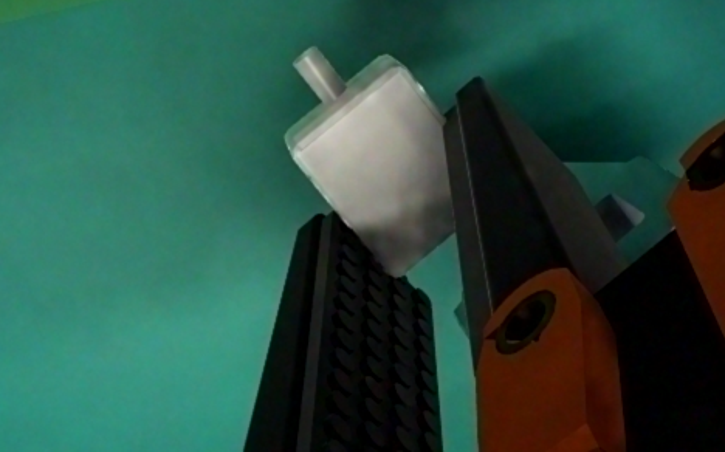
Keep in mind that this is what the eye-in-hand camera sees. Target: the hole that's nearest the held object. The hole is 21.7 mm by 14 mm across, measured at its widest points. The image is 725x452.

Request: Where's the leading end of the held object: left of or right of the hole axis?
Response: left
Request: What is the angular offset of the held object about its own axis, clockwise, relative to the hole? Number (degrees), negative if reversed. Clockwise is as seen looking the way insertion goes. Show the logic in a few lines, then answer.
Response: Across its leading end, its midline runs from (388,272) to (494,183)
Matched to the hole, that would run from (388,272) to (494,183)
So it's rolled about 0°
=> 0
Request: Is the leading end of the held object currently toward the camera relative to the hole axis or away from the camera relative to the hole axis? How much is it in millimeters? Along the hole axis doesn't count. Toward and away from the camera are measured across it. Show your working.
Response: Leading end at (441,227), hole at (570,252)
Gap along the axis ≈ 15.0 mm
Pushed straight in, it lands at (505,309)
Its miss has a component of 2.8 px toward the camera
Scale that way ≈ 3.07 px/mm
Offset = 2.8 / 3.07 = 0.9 mm
=> 0.9 mm toward
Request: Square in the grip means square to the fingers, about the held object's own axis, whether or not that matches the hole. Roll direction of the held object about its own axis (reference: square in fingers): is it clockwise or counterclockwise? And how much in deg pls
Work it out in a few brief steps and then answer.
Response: Across its leading end, its midline runs from (388,272) to (494,183)
Square in the fingers, that would run from (386,265) to (497,189)
So it's rolled about 14° counterclockwise
=> 14° counterclockwise
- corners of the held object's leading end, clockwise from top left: (381,260), (483,174), (505,193), (395,285)
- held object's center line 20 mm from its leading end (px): (352,116)
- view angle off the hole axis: 66°
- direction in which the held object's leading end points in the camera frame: [0.60, 0.78, 0.17]
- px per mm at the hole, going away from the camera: 3.0
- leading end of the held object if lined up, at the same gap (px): (507,171)
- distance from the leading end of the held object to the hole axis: 11.9 mm
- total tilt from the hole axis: 1°
